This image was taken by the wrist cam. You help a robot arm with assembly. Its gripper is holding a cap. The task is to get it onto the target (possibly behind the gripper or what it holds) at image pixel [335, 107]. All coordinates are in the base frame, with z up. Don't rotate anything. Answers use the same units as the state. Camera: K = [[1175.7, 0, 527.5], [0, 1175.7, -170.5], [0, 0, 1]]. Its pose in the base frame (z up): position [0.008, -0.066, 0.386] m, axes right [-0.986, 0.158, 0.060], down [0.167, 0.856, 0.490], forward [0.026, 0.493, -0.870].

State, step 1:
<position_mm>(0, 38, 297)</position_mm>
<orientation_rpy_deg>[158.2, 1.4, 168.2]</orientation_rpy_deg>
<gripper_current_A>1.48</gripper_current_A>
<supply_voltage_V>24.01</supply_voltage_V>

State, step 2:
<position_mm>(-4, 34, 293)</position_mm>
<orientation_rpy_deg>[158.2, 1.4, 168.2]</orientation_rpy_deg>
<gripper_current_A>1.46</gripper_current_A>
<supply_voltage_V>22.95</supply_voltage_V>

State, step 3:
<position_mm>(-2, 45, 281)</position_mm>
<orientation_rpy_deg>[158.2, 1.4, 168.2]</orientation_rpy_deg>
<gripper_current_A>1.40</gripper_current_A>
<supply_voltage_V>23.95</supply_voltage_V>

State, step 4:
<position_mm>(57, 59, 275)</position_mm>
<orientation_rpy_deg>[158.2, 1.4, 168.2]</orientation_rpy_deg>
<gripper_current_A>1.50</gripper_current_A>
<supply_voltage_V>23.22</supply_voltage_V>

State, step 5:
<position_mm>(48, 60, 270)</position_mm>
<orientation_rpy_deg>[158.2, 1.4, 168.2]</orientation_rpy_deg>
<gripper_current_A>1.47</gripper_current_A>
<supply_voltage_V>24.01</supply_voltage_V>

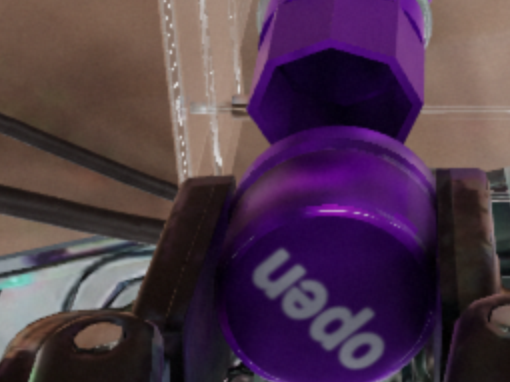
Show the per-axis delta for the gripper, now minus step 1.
(48, 22, -27)
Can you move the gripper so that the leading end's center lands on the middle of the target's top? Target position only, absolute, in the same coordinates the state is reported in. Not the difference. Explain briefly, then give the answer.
Now at (48, 60, 270)
Move by (-2, -12, -9)
x: 48 - 2 = 46
y: 60 - 12 = 48
z: 270 - 9 = 261
Answer: (46, 48, 261)
